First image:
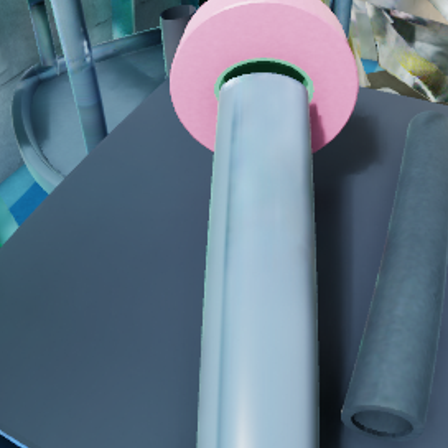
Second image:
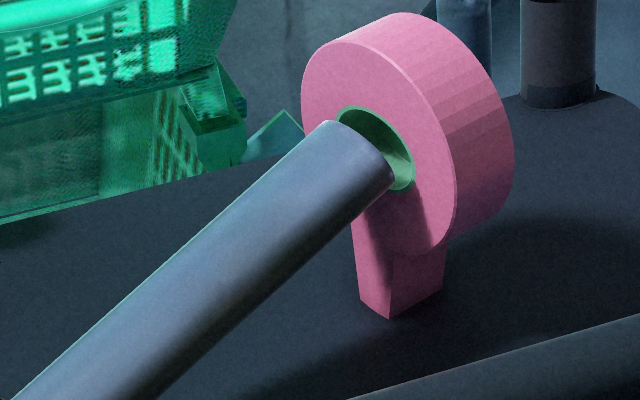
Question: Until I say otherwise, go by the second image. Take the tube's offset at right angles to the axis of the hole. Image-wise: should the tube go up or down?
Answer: Down
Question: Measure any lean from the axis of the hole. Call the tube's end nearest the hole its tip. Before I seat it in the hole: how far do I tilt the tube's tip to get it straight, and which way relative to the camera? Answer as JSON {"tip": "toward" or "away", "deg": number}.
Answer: {"tip": "away", "deg": 12}
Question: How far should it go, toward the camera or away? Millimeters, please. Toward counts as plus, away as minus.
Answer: -1 mm
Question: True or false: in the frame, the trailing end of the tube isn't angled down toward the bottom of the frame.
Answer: False
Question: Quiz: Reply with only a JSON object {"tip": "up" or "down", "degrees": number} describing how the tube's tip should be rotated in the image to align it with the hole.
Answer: {"tip": "down", "degrees": 14}
